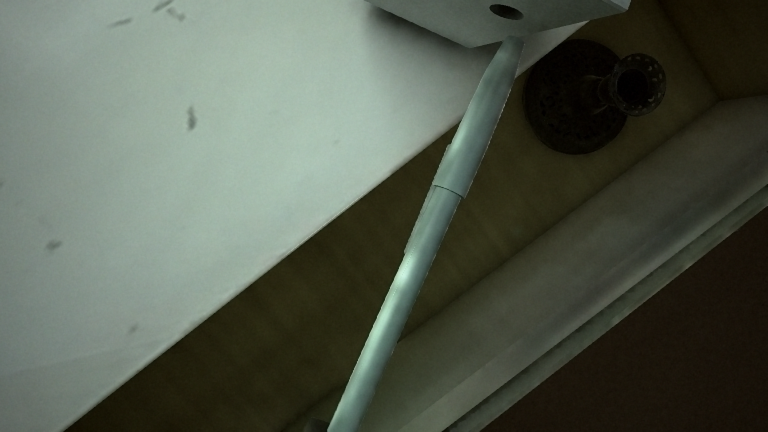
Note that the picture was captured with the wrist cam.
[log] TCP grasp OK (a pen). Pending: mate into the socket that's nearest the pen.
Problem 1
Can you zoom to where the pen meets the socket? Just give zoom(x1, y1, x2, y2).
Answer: zoom(390, 0, 580, 190)
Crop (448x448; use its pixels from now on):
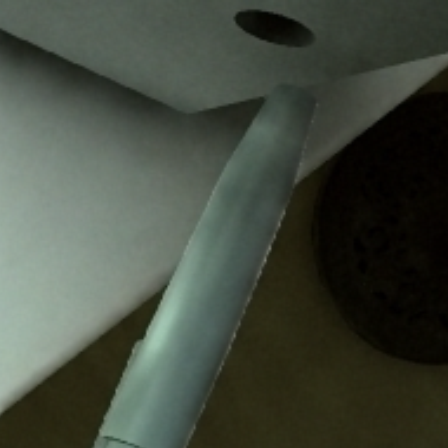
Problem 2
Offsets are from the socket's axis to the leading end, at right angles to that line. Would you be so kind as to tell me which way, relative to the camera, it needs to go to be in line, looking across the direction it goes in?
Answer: Toward the camera
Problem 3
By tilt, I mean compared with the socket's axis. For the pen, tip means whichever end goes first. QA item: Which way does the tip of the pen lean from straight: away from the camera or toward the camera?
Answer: The tip leans 8.8° away from the camera.
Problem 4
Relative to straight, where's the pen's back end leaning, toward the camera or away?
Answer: It's leaning toward the camera.
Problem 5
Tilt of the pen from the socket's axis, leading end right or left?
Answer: Right
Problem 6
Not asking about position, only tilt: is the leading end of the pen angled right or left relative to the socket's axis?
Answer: Right
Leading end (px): x=295, y=96
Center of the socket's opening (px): x=274, y=28
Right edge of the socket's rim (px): x=315, y=40
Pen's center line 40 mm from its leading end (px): x=171, y=377
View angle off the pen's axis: 64.7 degrees
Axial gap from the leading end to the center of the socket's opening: 5.0 mm
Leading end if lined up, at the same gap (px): x=261, y=68
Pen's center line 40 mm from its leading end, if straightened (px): x=193, y=393
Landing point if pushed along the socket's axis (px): x=308, y=59
